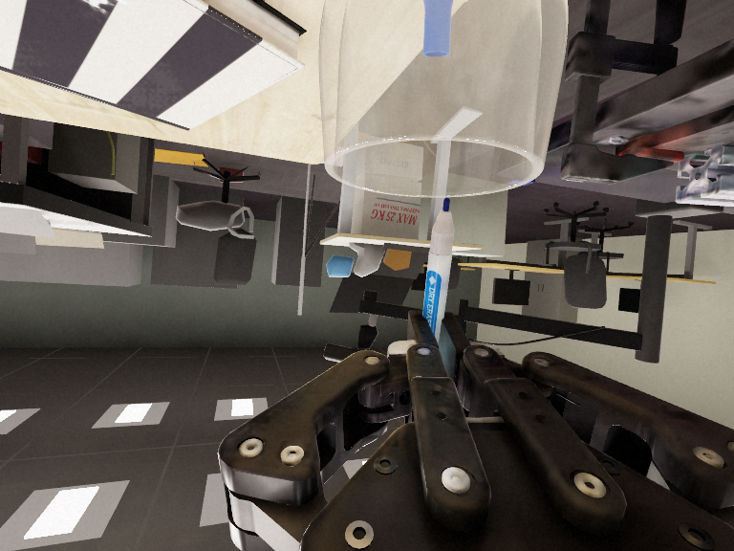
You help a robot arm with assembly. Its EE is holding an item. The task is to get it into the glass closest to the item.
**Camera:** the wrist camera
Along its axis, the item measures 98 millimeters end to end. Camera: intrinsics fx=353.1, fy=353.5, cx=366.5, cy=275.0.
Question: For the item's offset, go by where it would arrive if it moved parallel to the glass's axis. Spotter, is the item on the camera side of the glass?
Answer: No
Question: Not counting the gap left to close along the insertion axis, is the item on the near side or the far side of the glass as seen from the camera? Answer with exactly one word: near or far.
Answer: far
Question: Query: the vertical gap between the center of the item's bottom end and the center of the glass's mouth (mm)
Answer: 7
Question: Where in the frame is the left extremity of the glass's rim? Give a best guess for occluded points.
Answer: [336, 175]
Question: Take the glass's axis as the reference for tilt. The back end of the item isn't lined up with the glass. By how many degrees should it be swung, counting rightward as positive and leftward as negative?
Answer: +3°
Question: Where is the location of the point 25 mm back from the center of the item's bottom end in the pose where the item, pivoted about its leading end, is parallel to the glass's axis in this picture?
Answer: [443, 263]
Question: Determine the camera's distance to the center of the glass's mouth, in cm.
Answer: 14.1 cm
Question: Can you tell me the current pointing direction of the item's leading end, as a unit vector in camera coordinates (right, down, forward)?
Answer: [0.01, -0.89, -0.45]
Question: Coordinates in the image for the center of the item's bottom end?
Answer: [447, 197]
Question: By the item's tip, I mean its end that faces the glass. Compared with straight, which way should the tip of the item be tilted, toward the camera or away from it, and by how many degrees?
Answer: Away from the camera, 26°
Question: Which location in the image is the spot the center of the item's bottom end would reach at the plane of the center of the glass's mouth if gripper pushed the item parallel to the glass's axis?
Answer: [448, 178]
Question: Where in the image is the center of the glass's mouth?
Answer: [428, 176]
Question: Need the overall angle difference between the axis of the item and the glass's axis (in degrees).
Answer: 26
